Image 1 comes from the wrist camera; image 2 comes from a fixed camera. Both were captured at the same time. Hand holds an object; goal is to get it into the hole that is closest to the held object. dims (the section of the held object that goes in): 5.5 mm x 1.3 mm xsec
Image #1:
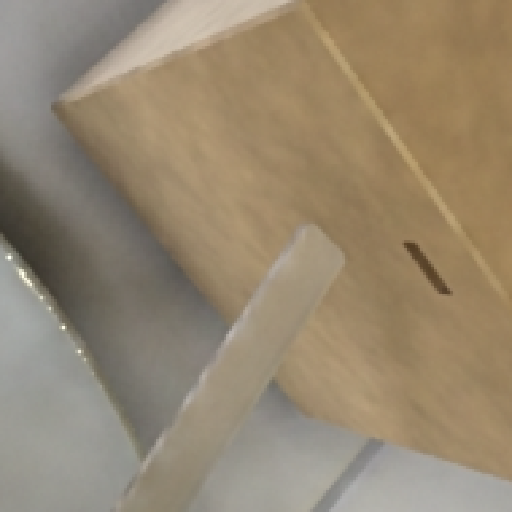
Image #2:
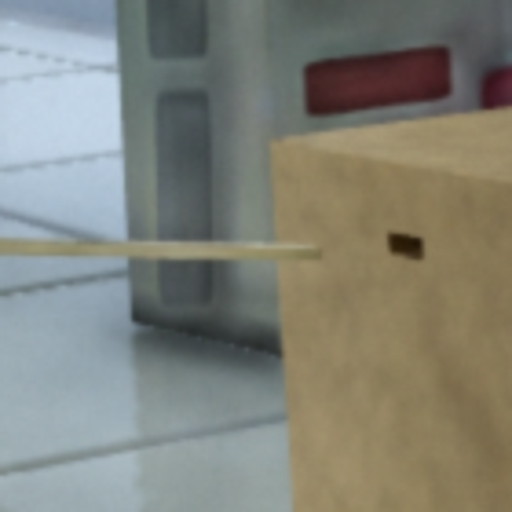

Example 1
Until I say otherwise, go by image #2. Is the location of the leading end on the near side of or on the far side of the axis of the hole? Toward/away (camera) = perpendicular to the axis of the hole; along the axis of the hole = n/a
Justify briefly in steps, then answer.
Image #2: leading end at (309, 252), hole at (405, 246)
Image #1: leading end at (325, 240), hole at (427, 268)
Let g be the gap along the axis, d the offset away from image #2's camera, and s the offset downward in image #2
s ≈ -0.8 mm
In image #2 it looks 9.4 mm out along the axis: 0.87 g + 0.49 d = 9.4
In image #1 it looks -8.1 mm across the axis (right is positive): -0.96 d - 0.27 s = -8.1
Solving: g = 5.9 mm, d = 8.7 mm
Answer: Far side

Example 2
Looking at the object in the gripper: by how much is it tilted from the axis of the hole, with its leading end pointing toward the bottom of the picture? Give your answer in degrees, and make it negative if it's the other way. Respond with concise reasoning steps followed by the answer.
Leading end at (309, 252)
20 mm back along its center line: (141, 249)
If it were straight, that would be at (127, 279)
The difference has a component of 28.2 px toward the top of the picture
At about 10.5 px/mm, that's 28.2 / 10.5 = 2.7 mm
Its tail end leans asin(2.7 / 20) = 8° that way, so its leading end points toward the bottom of the picture
Answer: +8

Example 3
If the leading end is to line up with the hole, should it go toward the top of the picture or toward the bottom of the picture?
Down

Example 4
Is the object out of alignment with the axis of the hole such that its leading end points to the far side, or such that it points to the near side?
Far side
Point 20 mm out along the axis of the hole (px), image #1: (278, 424)
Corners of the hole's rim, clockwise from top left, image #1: (400, 241), (414, 241), (453, 295), (439, 294)
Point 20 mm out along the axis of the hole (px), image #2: (222, 273)
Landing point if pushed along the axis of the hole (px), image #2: (361, 244)
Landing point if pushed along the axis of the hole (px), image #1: (369, 195)
